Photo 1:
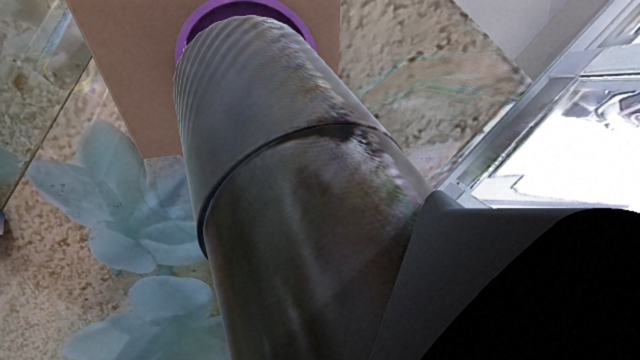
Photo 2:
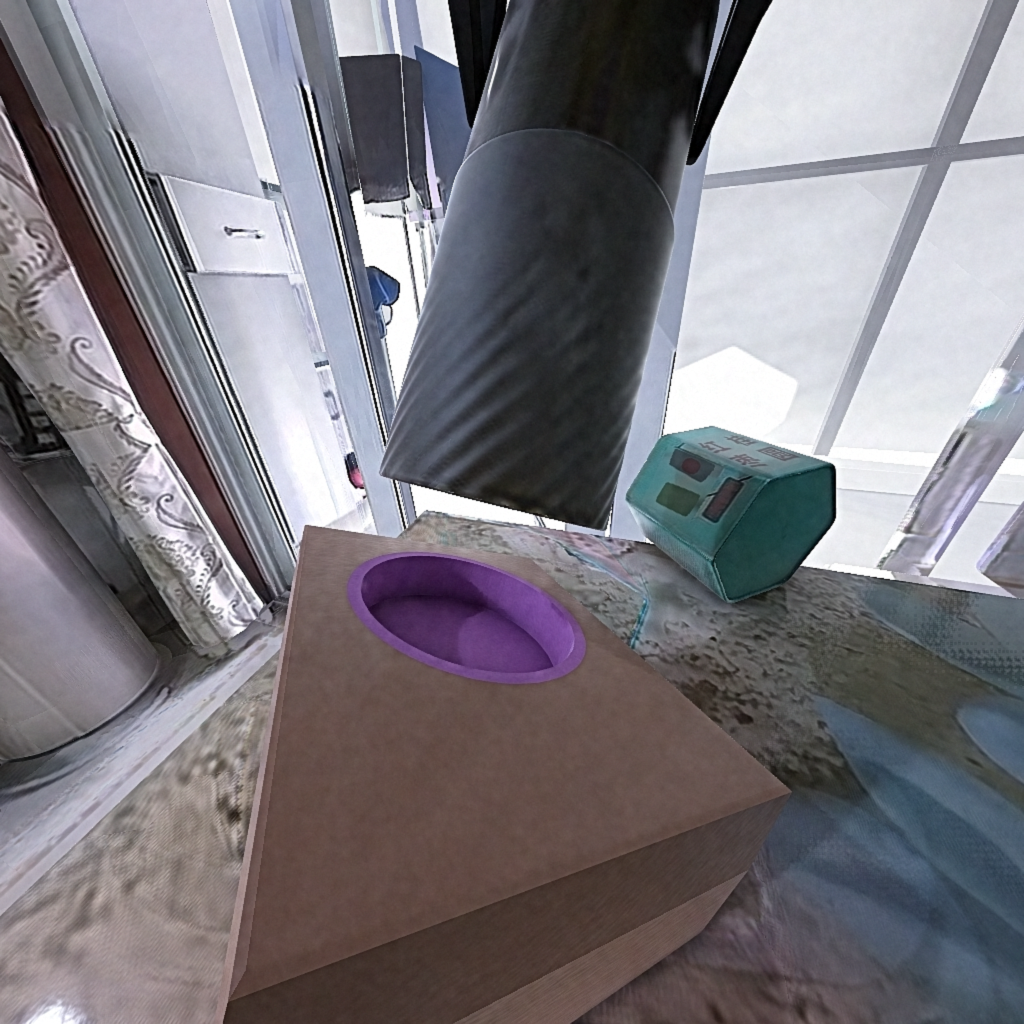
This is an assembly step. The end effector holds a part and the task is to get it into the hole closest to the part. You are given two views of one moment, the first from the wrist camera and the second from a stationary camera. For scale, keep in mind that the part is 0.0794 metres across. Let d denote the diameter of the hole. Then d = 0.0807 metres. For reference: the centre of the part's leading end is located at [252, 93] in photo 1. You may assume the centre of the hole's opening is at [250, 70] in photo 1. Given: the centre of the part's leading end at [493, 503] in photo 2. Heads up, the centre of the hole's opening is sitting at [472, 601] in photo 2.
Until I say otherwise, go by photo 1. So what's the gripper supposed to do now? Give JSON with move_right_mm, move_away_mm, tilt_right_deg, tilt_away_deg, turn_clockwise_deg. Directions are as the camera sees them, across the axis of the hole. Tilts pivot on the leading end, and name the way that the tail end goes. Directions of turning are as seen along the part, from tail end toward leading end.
{"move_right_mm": 0.3, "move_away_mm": 3.9, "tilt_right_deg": -10, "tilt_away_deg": -1, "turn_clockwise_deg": 0}
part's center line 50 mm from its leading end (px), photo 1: [278, 145]
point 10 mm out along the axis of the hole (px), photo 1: [251, 77]
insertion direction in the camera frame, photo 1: [-0.20, -0.66, 0.72]
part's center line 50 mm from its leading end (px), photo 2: [528, 366]
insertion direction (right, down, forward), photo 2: [-0.31, 0.93, 0.18]
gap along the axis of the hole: 39 mm
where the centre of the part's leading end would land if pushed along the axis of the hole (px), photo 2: [463, 600]
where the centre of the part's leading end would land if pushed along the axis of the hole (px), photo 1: [249, 64]
